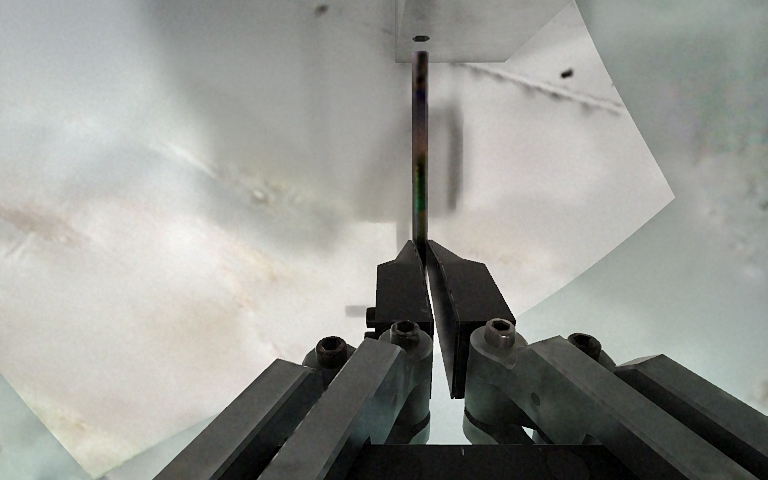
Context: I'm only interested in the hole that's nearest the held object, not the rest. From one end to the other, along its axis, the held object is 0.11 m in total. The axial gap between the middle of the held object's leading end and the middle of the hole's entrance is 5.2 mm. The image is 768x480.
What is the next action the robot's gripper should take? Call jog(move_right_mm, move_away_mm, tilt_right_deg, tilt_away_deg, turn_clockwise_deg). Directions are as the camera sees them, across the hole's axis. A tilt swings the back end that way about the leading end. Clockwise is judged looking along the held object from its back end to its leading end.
jog(0.3, 3.0, 0, -2, 0)
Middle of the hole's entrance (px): (421, 38)
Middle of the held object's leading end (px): (420, 52)
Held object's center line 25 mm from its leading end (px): (420, 134)
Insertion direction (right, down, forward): [-0.01, -0.99, -0.16]
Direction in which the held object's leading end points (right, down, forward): [-0.02, -0.98, -0.19]
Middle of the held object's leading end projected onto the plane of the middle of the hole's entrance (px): (420, 35)
